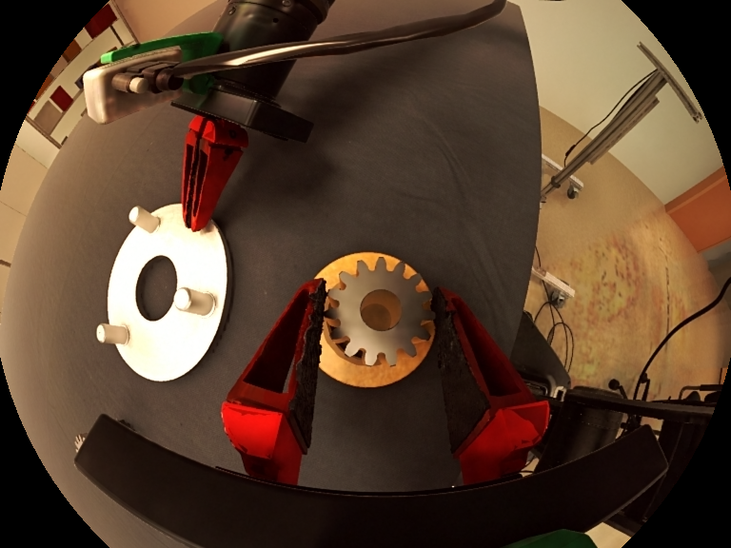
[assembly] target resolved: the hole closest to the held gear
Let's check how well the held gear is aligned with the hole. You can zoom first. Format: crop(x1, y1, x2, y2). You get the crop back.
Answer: crop(280, 250, 470, 440)
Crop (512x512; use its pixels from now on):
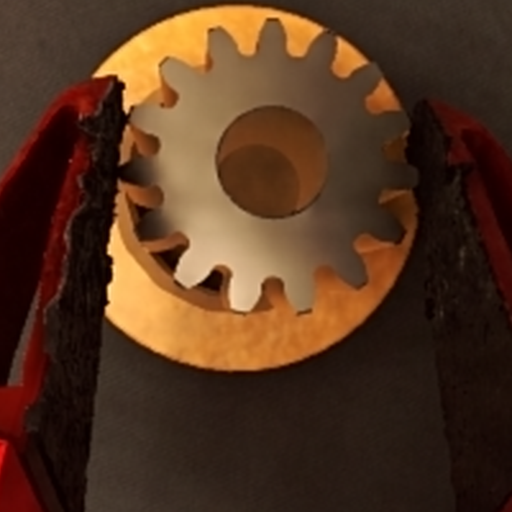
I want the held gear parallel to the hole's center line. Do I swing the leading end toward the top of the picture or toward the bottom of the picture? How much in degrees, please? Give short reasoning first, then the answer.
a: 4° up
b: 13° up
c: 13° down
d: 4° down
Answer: Leading end at x=256, y=187
20 mm back along its center line: x=269, y=168
If it were straight, that would be at x=260, y=178
The difference has a component of 10.2 px toward the top of the picture
At about 6.93 px/mm, that's 10.2 / 6.93 = 1.5 mm
Its back end leans asin(1.5 / 20) = 4° that way, so its leading end points toward the bottom of the picture
So: a
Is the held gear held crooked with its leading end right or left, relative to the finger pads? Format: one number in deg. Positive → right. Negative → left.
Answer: -2
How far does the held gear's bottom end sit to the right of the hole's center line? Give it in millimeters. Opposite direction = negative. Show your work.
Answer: Leading end at x=256, y=187, hole at x=237, y=184
Gap along the axis ≈ 14.0 mm
Pushed straight in, it lands at x=253, y=192
Its miss has a component of 16.0 px right
Scale that way ≈ 5.21 px/mm
Offset = 16.0 / 5.21 = 3.1 mm
So: 3.1
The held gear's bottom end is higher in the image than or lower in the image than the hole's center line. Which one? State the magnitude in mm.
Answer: 1.6 mm lower
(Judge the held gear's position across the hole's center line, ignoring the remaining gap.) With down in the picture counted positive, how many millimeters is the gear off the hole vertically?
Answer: 1.6 mm
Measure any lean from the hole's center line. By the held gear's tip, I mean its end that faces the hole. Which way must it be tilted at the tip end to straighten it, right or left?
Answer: right
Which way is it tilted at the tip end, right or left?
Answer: left
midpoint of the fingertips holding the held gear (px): x=269, y=128
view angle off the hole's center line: 4°
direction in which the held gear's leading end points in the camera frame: [-0.06, 0.31, 0.95]
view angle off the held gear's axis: 10°
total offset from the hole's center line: 3.5 mm
